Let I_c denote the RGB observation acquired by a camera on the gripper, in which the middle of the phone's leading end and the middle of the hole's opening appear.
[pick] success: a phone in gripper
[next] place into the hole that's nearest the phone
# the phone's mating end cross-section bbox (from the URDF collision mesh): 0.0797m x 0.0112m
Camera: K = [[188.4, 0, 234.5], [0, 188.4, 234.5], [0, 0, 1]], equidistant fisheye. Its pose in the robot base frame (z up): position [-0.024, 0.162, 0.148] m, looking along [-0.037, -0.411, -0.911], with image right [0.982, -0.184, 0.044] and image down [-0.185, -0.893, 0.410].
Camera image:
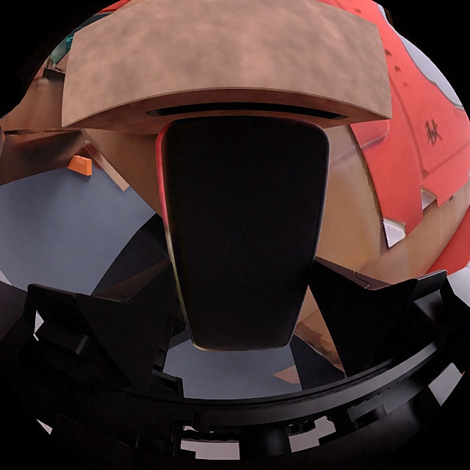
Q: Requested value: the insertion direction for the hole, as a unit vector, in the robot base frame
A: [0.17, 0.99, 0.00]
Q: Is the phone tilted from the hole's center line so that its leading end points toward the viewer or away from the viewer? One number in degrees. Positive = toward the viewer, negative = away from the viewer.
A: +1
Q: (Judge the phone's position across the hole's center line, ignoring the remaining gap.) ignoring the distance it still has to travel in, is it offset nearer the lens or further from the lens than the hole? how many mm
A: further from the lens, 3.6 mm
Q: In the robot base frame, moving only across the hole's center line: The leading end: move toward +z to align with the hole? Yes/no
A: Yes
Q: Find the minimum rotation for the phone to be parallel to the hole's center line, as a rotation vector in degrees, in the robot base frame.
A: [-1, 0, 0]
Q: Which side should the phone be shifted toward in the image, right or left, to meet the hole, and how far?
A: Right, 2.9 mm
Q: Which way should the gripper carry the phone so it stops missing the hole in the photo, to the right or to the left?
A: It should carry it to the right.
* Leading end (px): (244, 116)
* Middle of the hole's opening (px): (250, 106)
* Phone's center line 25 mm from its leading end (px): (244, 170)
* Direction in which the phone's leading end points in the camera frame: [-0.01, -0.91, -0.42]
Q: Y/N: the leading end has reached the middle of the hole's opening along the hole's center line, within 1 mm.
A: No
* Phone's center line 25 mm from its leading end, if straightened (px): (244, 170)
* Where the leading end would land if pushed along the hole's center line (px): (244, 108)
